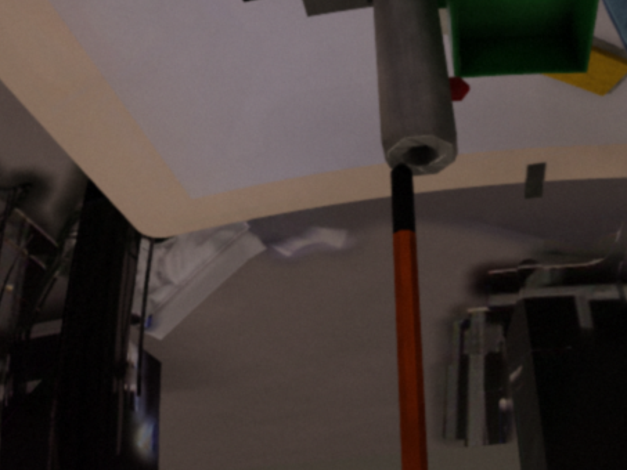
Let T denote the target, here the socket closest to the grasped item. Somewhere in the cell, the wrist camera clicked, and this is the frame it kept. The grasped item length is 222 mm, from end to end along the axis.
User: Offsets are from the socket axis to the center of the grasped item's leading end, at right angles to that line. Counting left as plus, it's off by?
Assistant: 7 mm
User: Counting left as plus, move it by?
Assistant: -7 mm
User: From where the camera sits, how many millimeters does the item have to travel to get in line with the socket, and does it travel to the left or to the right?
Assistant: 7 mm, to the right
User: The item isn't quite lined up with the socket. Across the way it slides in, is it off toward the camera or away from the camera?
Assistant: away
